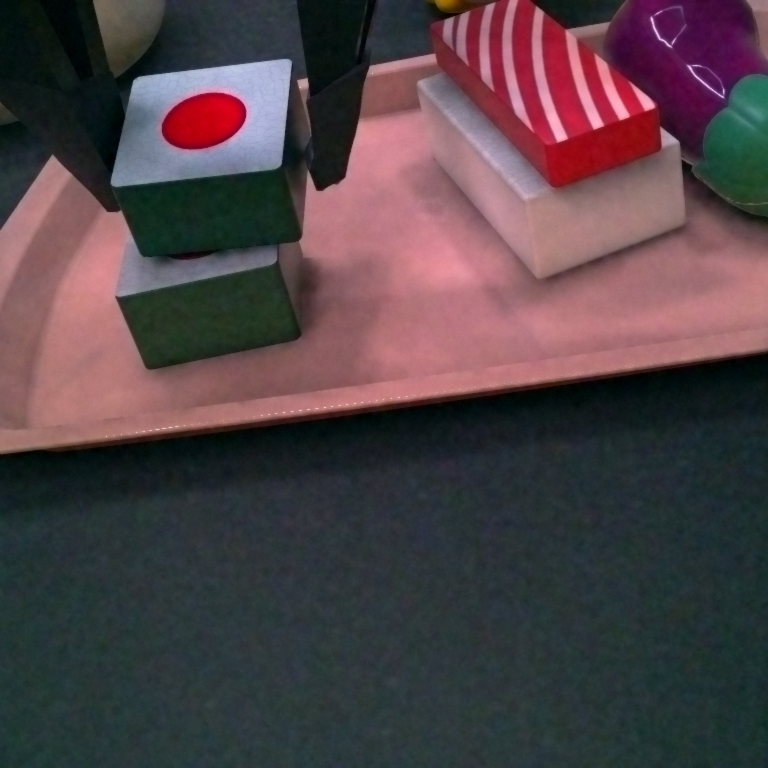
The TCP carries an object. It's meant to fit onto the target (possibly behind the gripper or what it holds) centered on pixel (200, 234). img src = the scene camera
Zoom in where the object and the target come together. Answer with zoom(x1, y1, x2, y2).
zoom(70, 0, 470, 400)
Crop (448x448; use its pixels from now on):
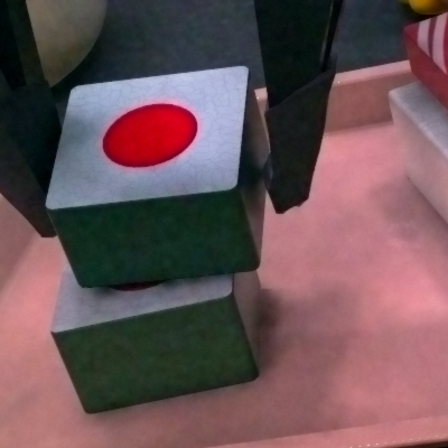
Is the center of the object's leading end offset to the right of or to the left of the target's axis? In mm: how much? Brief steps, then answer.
Bottom at (177, 216), target at (146, 262)
Gap along the axis ≈ 5.1 mm
Pushed straight on, it lands at (184, 238)
Its miss has a component of 44.5 px to the right
Scale that way ≈ 4.95 px/mm
Offset = 44.5 / 4.95 = 9.0 mm
Final answer: right, 9.0 mm
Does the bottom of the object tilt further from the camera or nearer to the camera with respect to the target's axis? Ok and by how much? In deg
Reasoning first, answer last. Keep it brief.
If it were straight, the object would be seen about 62° from end-on
It's seen about 50° from end-on
Its tail end leans 62 - 50 = 12° nearer to the camera, so its bottom points further from the camera
Final answer: further, 12 degrees
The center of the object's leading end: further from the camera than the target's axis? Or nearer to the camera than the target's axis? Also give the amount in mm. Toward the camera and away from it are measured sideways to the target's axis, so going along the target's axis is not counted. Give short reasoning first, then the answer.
Bottom at (177, 216), target at (146, 262)
Gap along the axis ≈ 5.1 mm
Pushed straight on, it lands at (184, 238)
Its miss has a component of 11.2 px further from the camera
Scale that way ≈ 2.39 px/mm
Offset = 11.2 / 2.39 = 4.7 mm
Final answer: further, 4.7 mm
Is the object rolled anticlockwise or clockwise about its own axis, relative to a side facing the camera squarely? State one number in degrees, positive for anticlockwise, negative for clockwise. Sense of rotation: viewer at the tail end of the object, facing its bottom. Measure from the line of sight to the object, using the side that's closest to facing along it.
-18
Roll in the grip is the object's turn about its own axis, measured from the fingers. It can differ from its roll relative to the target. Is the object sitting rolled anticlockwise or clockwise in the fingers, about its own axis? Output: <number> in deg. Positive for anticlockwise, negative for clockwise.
0
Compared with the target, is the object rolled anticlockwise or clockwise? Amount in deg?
clockwise, 6 degrees
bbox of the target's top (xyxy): [46, 198, 236, 333]
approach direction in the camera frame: [0.21, 0.76, 0.61]
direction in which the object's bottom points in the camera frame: [0.15, 0.63, 0.76]
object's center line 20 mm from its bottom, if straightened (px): (147, 128)
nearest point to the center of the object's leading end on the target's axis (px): (138, 241)
